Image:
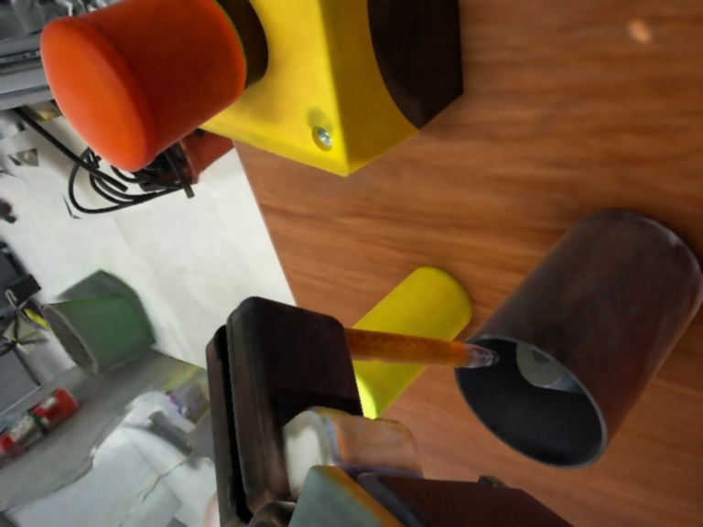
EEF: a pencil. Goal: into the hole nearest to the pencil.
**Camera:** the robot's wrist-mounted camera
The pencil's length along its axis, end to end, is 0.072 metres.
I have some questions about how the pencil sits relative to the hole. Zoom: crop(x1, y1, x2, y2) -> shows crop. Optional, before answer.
crop(380, 250, 610, 480)
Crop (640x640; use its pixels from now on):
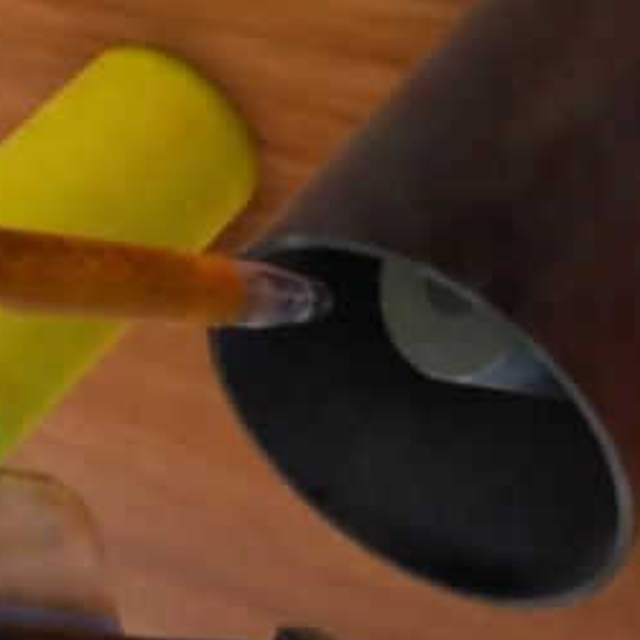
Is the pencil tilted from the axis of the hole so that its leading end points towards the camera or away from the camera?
away
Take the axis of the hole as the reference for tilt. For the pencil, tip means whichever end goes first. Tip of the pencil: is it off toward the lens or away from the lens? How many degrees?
Away from the lens, 6°
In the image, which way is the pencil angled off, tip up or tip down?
Tip up
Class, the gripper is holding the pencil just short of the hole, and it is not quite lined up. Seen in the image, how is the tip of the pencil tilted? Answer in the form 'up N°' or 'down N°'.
up 3°
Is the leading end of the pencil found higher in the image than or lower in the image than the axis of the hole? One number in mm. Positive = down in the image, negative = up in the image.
4.0
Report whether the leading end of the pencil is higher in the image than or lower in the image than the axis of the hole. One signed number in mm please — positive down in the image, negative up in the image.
4.0
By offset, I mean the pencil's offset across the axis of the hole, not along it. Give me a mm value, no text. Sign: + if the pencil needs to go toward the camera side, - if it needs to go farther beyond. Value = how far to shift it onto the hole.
-4.9
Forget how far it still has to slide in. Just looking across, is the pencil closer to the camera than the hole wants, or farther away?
closer
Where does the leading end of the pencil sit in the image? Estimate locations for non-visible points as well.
(317, 300)
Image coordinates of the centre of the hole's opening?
(453, 281)
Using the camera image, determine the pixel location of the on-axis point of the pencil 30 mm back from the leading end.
(67, 277)
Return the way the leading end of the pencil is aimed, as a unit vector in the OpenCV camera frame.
[0.77, 0.15, 0.62]
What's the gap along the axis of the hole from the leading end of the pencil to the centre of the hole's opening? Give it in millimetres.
22.2 mm
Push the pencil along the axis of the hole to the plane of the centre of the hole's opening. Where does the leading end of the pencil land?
(486, 331)
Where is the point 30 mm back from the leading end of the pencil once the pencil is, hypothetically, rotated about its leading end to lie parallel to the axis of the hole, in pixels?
(46, 251)
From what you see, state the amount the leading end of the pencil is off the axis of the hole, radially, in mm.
6.4 mm
